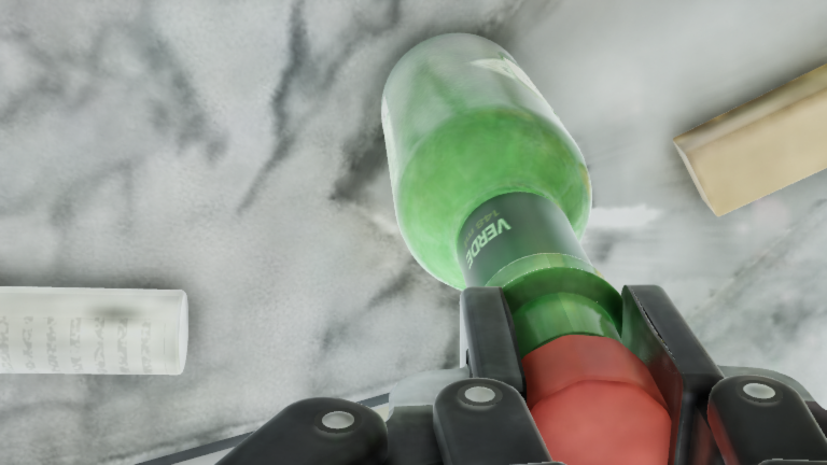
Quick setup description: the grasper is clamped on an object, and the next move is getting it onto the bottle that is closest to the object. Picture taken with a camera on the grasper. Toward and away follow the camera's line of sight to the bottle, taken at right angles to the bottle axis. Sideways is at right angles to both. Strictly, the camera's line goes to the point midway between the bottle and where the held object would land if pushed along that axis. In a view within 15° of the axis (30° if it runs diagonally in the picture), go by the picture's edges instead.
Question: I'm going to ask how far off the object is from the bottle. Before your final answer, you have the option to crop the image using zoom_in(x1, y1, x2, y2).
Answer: zoom_in(470, 245, 690, 465)
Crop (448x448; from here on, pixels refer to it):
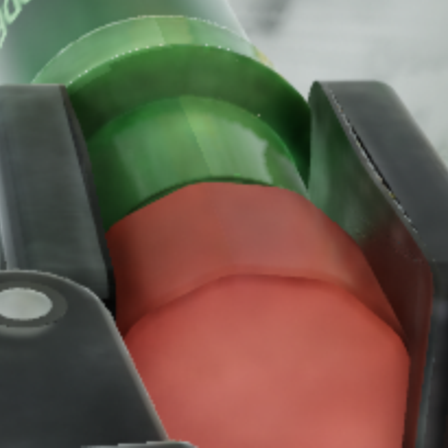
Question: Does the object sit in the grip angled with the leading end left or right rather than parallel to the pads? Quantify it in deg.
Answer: 0°
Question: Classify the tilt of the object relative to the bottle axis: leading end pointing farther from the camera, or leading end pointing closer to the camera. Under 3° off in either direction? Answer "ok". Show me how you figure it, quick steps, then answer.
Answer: Leading end at (219, 316)
10 mm back along its center line: (245, 385)
If it were straight, that would be at (249, 393)
The difference has a component of 8.8 px closer to the camera
At about 11.25 px/mm, that's 8.8 / 11.25 = 0.8 mm
Its back end leans asin(0.8 / 10) = 5° that way, so its leading end points farther from the camera
Answer: farther
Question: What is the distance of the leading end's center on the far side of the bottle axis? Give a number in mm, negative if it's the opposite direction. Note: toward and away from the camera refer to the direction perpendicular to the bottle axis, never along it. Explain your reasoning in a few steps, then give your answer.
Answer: Leading end at (219, 316), bottle at (210, 290)
Gap along the axis ≈ 3.4 mm
Pushed straight on, it lands at (209, 293)
Its miss has a component of 2.4 px farther from the camera
Scale that way ≈ 10.61 px/mm
Offset = 2.4 / 10.61 = 0.2 mm
Answer: +0.2
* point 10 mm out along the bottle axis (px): (239, 363)
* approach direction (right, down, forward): [-0.07, -0.39, 0.92]
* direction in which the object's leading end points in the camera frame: [-0.03, -0.33, 0.94]
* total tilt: 5°
